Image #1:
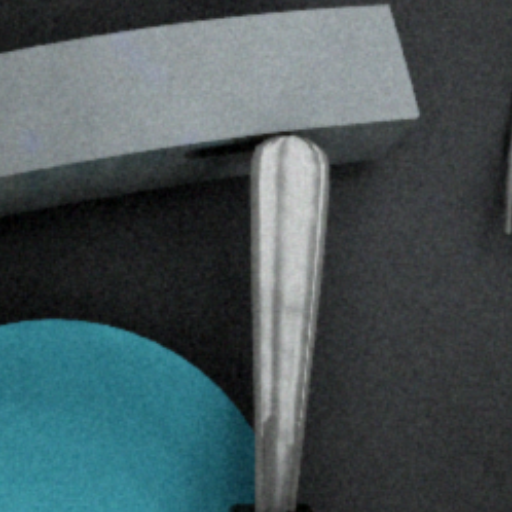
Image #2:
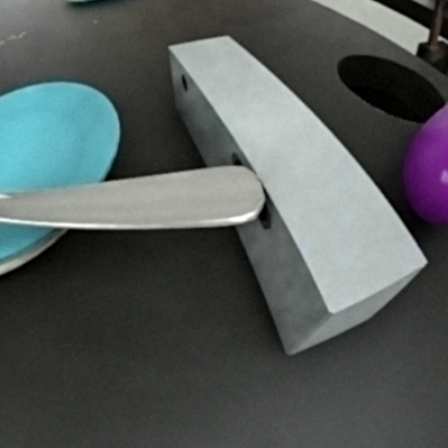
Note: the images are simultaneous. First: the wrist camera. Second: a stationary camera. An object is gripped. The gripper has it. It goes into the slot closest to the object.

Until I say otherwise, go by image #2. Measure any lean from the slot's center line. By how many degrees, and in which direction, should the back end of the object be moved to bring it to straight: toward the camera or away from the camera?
10.4°, toward the camera
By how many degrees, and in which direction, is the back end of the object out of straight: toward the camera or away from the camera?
10.4°, away from the camera
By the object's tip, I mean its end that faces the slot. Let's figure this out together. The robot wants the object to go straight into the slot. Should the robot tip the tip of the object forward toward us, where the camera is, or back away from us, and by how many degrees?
Back away from us, 10.4 degrees.
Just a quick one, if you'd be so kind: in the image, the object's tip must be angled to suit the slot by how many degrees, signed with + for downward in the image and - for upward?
-8.6°
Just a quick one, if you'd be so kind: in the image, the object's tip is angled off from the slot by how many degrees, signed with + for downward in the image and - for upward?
+8.6°
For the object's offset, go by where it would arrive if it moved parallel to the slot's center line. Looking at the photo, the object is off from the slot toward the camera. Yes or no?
Yes
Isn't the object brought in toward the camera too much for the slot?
Yes
